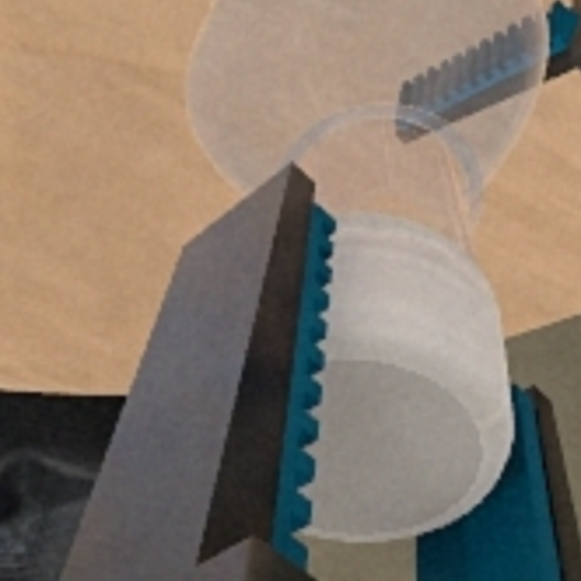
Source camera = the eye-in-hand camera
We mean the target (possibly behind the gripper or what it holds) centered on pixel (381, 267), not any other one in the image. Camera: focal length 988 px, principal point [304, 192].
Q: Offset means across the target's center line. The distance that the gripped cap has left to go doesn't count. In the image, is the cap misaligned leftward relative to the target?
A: Yes
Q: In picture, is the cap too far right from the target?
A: No
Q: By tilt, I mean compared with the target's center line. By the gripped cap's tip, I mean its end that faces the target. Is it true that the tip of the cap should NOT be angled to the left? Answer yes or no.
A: no
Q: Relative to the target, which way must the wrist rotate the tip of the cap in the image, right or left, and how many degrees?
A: Left, 4 degrees
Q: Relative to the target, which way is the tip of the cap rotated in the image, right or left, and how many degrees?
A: Right, 4 degrees
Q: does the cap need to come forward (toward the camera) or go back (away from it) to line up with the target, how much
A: back, 8 mm
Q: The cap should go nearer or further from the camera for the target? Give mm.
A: Further, 8 mm.
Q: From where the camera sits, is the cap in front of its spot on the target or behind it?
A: in front
